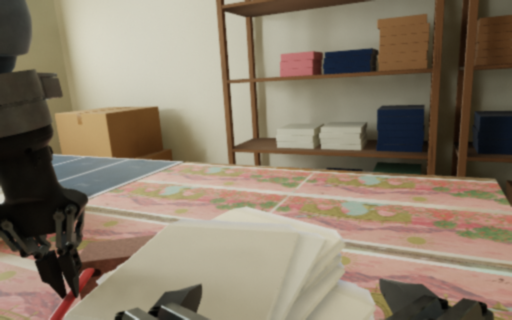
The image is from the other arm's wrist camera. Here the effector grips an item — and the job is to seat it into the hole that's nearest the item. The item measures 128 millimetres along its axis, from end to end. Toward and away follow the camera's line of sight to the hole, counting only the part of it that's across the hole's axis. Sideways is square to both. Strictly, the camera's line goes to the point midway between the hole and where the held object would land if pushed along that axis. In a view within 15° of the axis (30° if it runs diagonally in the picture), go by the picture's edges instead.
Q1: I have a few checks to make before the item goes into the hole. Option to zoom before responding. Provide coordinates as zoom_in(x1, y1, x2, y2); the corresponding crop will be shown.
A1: zoom_in(60, 210, 160, 310)
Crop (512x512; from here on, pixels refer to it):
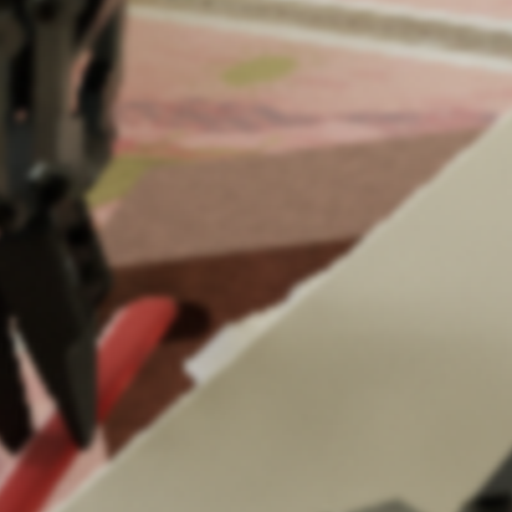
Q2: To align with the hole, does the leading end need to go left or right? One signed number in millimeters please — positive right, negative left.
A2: 6.7
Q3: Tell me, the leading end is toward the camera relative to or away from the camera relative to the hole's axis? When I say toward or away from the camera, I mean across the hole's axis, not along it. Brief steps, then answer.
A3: Leading end at (155, 301), hole at (173, 322)
Gap along the axis ≈ 10.4 mm
Pushed straight in, it lands at (168, 281)
Its miss has a component of 34.6 px toward the camera
Scale that way ≈ 3.51 px/mm
Offset = 34.6 / 3.51 = 9.9 mm
Final answer: toward
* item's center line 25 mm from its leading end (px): (119, 353)
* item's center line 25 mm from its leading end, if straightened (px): (120, 354)
